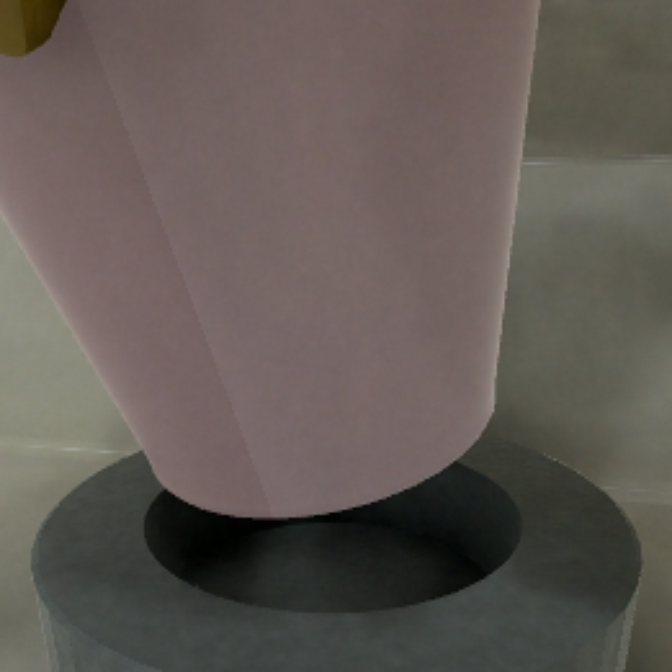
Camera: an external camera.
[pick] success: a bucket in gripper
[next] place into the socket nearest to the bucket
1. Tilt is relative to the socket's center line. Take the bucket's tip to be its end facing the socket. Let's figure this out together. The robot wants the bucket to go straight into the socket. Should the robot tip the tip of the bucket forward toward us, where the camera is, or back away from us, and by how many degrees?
Forward toward us, 9 degrees.

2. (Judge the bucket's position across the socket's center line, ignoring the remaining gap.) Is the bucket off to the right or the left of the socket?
It's off to the left.

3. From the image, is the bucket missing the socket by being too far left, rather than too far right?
Yes

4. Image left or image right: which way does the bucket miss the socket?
Image left

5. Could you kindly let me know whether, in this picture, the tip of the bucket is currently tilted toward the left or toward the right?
The tip is tilted toward the right.

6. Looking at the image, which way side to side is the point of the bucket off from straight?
Right

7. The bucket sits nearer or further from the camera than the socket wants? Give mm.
Further, 2.4 mm.

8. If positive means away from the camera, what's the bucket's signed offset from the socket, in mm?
+2.4 mm
